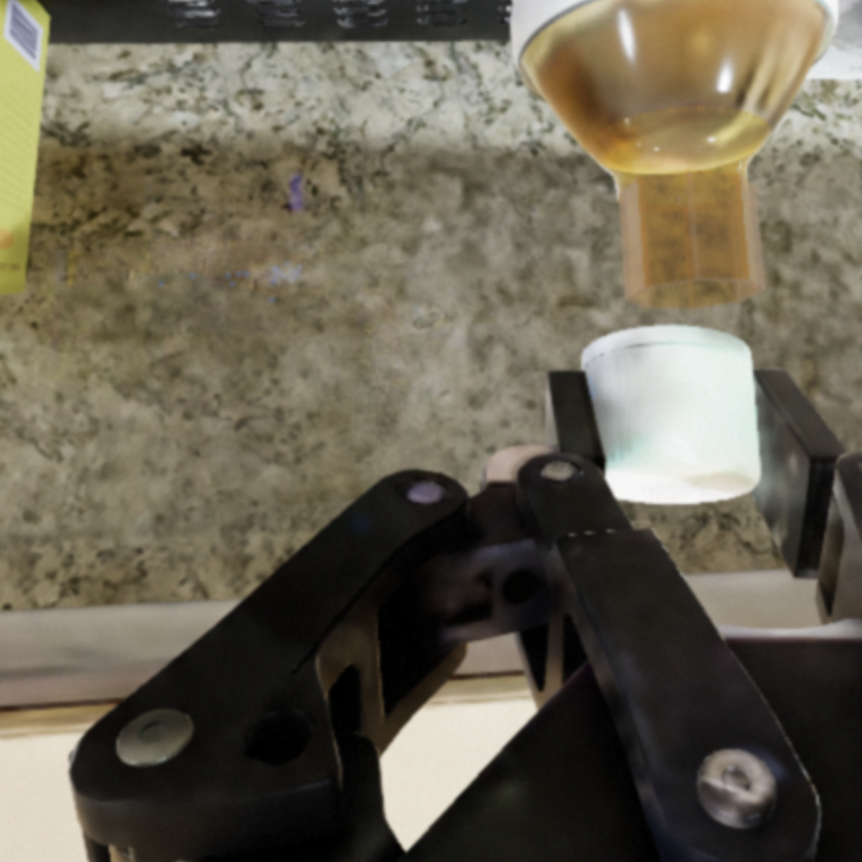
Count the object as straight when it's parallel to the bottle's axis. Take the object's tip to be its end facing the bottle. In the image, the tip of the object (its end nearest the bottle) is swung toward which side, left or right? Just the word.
right

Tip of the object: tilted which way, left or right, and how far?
3° to the right

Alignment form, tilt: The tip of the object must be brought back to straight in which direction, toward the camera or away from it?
The tip must be brought back 14° toward the camera.

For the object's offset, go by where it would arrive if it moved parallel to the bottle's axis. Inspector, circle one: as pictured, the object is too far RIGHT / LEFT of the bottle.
Left

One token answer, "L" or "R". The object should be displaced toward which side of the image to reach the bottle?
R

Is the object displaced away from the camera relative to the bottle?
No

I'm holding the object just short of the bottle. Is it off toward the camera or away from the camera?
It's off toward the camera.
